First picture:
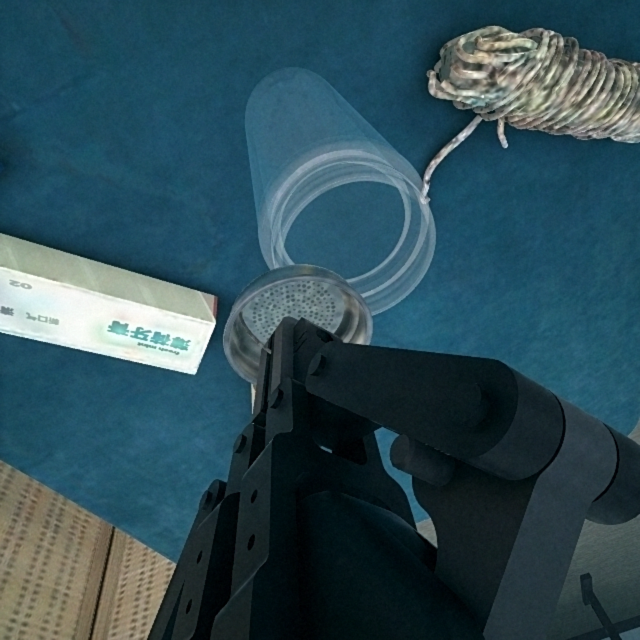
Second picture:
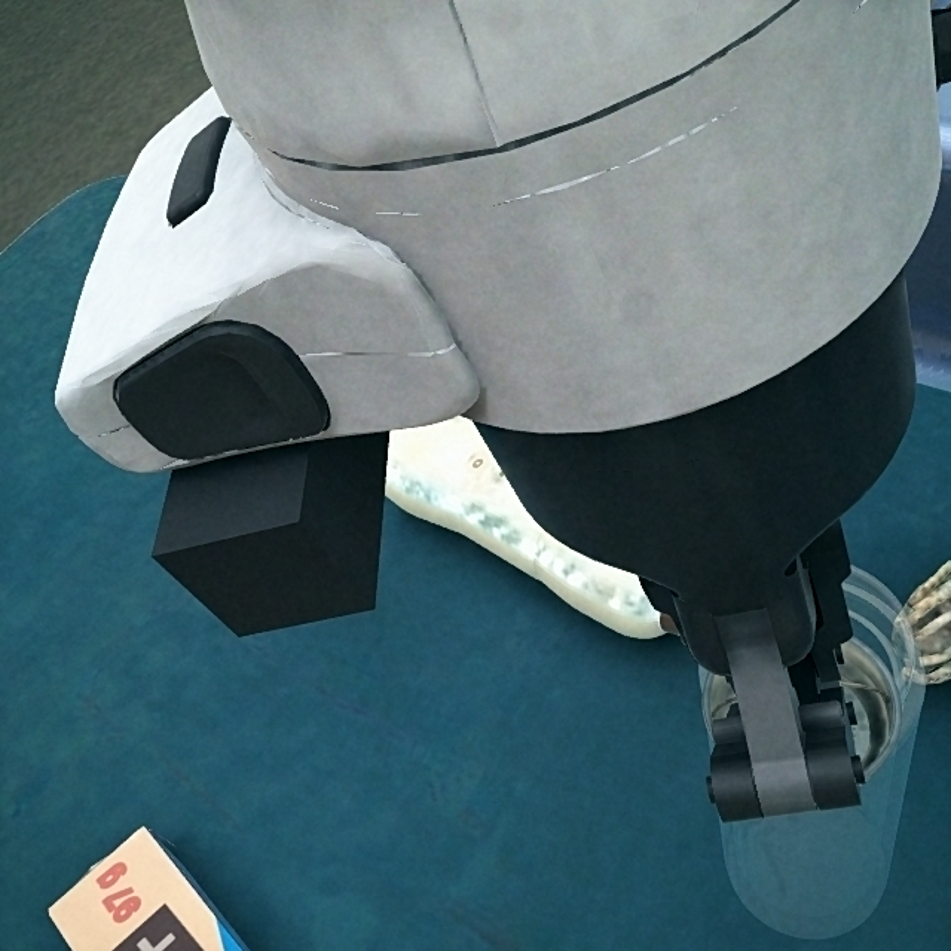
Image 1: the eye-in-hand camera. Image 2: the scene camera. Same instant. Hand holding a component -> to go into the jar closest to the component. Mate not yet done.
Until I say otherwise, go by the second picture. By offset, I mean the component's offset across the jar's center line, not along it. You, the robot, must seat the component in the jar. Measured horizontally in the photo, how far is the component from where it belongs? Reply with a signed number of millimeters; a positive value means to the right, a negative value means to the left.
-3 mm

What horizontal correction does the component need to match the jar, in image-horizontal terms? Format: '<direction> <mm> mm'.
right 3 mm

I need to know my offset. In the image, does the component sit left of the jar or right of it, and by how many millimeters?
Left of it, 3 mm

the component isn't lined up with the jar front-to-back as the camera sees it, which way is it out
forward, toward the camera
